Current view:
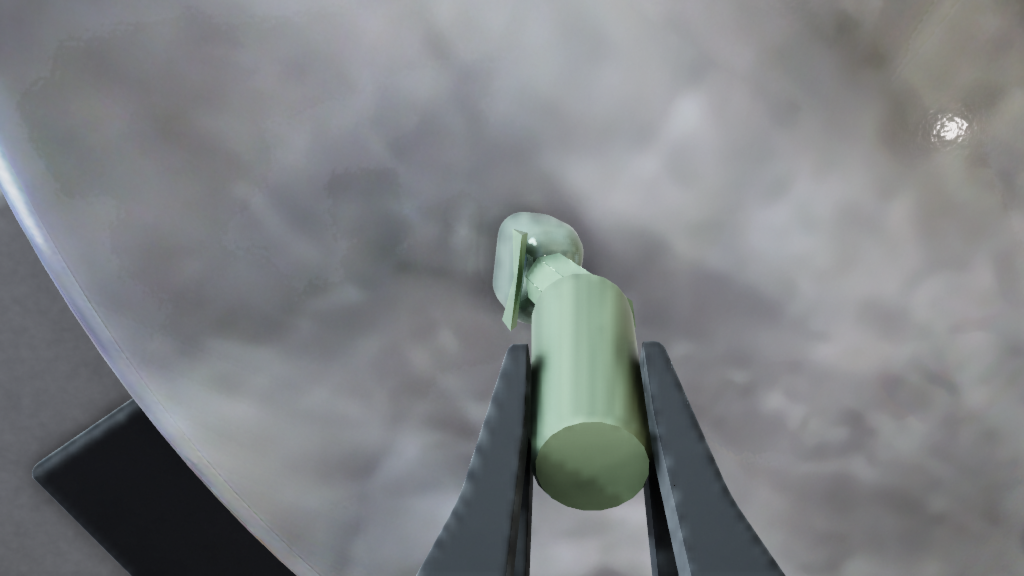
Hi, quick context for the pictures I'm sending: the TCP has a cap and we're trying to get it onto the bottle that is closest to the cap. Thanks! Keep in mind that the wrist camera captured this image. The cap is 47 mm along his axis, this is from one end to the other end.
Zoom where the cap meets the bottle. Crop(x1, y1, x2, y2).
crop(520, 180, 840, 500)
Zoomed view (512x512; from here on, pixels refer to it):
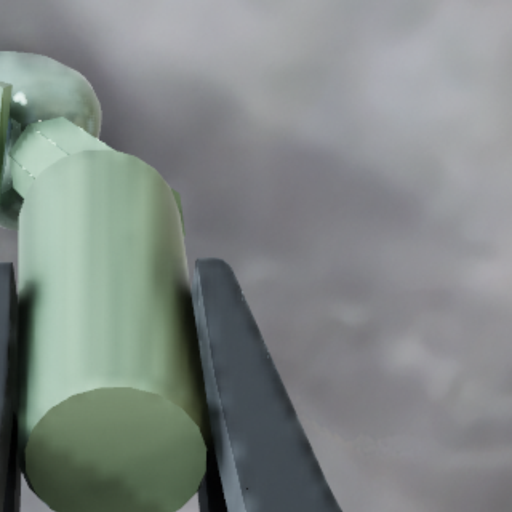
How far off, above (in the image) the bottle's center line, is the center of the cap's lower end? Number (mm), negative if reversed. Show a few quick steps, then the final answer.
Leading end at [98, 219], bottle at [131, 227]
Gap along the axis ≈ 7.5 mm
Pushed straight on, it lands at [82, 205]
Its miss has a component of 23.9 px up in the image
Scale that way ≈ 7.07 px/mm
Offset = 23.9 / 7.07 = 3.4 mm
So: +3.4
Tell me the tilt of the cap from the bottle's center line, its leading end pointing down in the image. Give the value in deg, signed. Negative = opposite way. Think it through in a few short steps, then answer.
Leading end at [98, 219]
30 mm back along its center line: [108, 355]
If it were straight, that would be at [181, 292]
The difference has a component of 64.1 px down in the image
At about 8.91 px/mm, that's 64.1 / 8.91 = 7.2 mm
Its rear end leans asin(7.2 / 30) = 14° that way, so its leading end points up in the image
So: -14
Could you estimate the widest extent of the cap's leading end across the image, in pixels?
158 px
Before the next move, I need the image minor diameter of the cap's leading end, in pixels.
137 px
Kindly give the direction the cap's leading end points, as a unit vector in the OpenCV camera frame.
[0.05, -0.45, 0.89]
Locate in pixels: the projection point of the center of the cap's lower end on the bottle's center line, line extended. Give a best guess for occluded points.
[149, 241]
